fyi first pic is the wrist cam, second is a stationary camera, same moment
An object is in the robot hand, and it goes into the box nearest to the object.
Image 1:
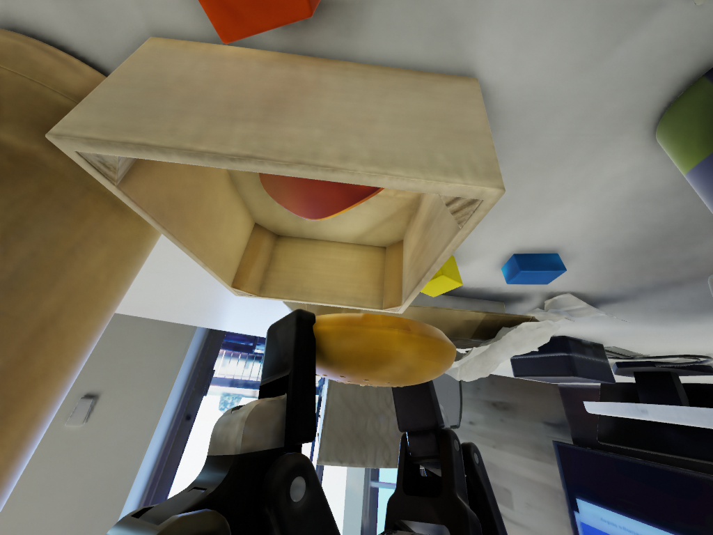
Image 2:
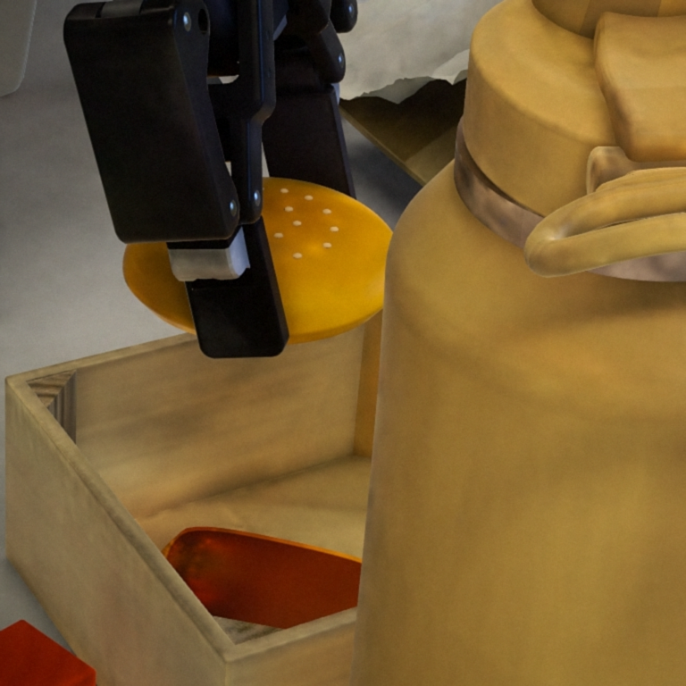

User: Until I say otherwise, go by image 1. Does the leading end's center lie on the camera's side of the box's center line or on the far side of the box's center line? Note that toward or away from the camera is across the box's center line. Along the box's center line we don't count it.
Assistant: Camera's side

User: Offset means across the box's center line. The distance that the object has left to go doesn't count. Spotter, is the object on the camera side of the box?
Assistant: Yes

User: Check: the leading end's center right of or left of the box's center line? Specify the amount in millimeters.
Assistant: 33.6 mm right

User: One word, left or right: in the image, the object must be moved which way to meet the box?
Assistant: left

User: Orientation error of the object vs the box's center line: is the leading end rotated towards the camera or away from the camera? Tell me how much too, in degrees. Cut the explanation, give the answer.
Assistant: 0°

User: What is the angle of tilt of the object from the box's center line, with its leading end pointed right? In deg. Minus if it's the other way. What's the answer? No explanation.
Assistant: -1
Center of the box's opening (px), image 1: [308, 267]
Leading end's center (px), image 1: [368, 334]
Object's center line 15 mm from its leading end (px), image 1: [366, 370]
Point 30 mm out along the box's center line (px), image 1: [297, 323]
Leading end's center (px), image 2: [262, 281]
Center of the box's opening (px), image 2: [333, 444]
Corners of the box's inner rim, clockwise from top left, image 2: [22, 379], [411, 285], [660, 511], [233, 644]
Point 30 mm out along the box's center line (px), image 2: [340, 348]
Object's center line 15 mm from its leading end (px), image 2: [264, 232]
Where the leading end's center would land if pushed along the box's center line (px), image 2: [257, 383]
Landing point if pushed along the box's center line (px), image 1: [372, 270]
